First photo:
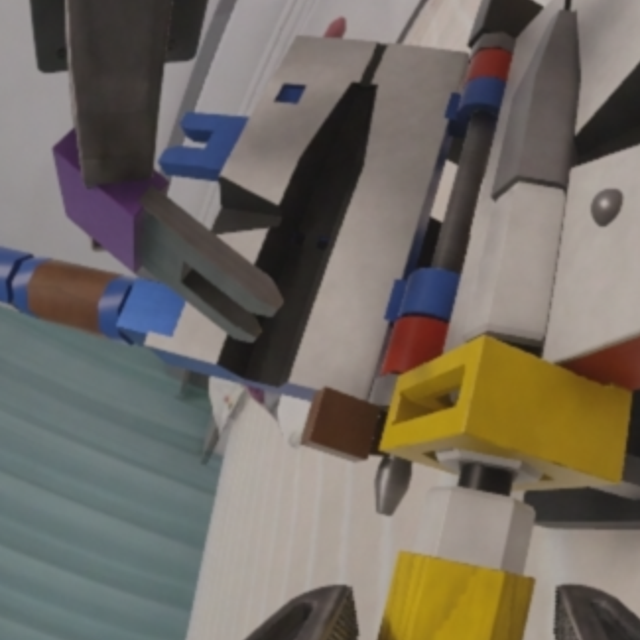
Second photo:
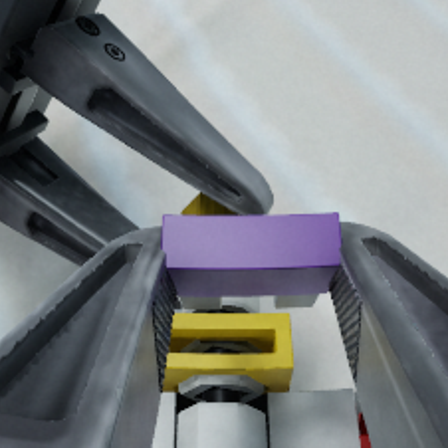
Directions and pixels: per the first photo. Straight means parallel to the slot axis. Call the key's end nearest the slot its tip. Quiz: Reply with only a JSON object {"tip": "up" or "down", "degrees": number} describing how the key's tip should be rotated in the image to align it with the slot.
{"tip": "up", "degrees": 15}
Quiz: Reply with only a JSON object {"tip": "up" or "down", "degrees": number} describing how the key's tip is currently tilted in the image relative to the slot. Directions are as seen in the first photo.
{"tip": "down", "degrees": 15}
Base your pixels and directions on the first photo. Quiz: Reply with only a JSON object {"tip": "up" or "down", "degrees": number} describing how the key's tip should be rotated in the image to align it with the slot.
{"tip": "up", "degrees": 15}
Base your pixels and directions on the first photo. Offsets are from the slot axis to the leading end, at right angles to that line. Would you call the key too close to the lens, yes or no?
No
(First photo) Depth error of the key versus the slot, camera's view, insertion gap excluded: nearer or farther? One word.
farther
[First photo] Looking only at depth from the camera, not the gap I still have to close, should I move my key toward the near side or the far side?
Toward the near side.
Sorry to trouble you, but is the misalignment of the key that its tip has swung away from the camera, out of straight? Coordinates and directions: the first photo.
No
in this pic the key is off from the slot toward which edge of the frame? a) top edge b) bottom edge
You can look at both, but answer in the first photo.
a
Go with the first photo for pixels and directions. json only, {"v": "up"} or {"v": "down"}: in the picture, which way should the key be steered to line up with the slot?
{"v": "down"}
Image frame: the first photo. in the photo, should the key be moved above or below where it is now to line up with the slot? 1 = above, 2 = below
2
